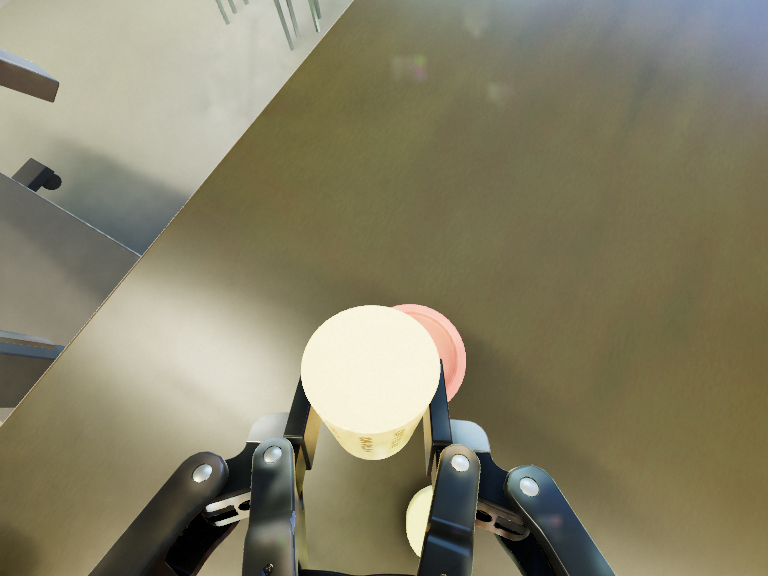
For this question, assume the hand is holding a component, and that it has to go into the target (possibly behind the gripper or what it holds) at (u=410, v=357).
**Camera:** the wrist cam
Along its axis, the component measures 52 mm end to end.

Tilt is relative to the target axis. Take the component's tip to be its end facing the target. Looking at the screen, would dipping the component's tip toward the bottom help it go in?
No

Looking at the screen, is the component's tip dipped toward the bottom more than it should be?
Yes

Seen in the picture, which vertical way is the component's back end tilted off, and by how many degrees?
Up, 20°

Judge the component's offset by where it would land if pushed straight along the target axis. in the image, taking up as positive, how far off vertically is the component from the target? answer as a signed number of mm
-26.1 mm

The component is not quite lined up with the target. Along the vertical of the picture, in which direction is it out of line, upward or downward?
Downward

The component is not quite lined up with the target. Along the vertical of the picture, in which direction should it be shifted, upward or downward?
Upward

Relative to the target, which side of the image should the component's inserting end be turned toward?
Right

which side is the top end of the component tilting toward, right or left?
right

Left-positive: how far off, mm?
16.9 mm

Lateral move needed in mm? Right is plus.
16.9 mm
